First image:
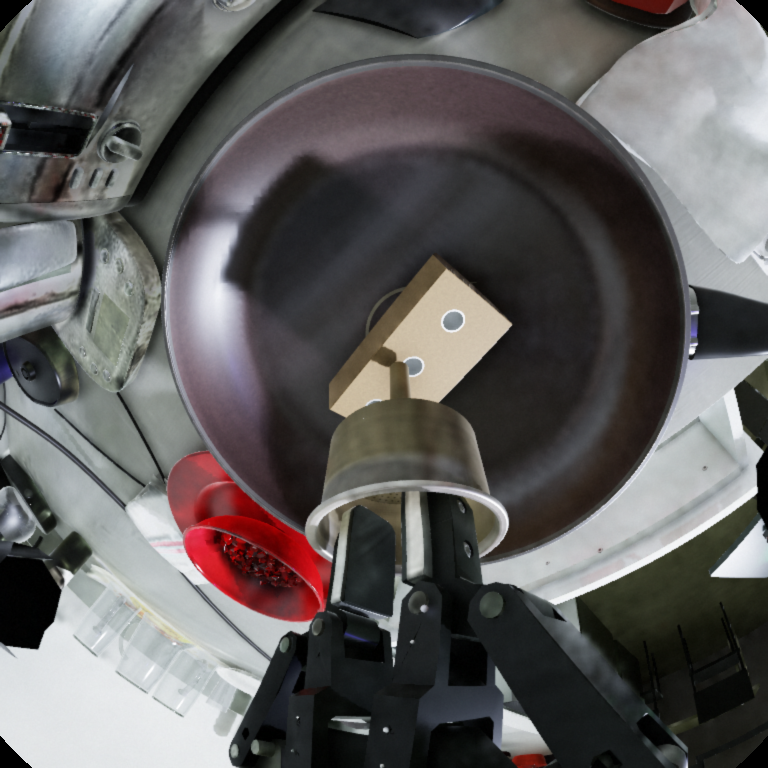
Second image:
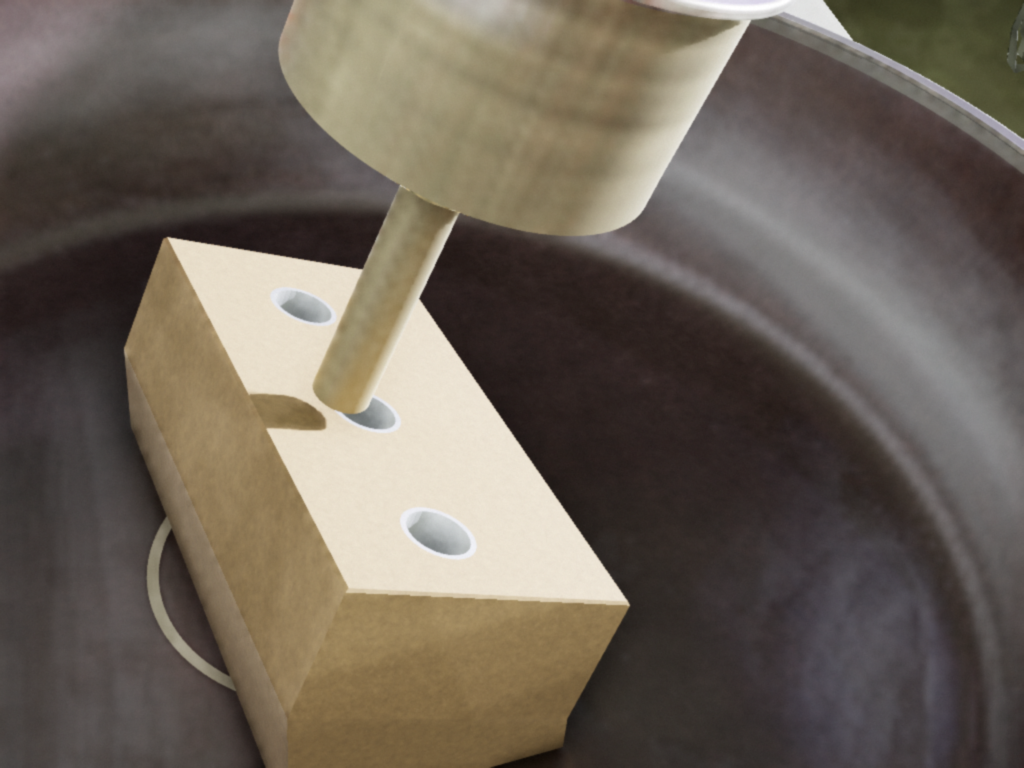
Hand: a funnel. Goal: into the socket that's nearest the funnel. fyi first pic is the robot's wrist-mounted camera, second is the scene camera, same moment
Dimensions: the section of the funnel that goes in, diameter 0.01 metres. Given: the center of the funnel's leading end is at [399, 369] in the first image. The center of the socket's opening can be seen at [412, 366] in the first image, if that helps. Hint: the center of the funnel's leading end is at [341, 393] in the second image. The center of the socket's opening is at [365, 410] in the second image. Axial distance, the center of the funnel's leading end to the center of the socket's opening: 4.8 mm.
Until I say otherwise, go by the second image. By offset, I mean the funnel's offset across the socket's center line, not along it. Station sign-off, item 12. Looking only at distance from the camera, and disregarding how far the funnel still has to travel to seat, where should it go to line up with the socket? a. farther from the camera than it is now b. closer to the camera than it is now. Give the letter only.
a
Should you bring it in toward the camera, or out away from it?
Out away from it
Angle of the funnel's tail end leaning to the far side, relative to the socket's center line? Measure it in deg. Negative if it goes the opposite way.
-8
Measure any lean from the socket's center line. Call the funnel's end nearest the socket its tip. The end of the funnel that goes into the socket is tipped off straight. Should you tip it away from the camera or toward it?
toward
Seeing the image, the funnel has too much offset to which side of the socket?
The left
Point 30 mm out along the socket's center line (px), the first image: [424, 400]
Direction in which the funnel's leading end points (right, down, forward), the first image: [0.00, -0.63, 0.78]
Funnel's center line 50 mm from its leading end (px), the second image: [453, 147]
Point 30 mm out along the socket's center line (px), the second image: [430, 262]
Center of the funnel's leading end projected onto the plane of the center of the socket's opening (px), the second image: [330, 416]
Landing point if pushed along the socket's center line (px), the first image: [397, 364]
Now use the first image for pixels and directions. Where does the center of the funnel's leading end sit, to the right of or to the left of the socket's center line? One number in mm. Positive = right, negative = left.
-7
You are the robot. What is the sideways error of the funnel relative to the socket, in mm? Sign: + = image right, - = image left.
-7 mm
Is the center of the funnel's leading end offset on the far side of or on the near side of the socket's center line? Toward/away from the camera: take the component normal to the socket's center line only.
Near side
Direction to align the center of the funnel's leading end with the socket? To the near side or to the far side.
Far side
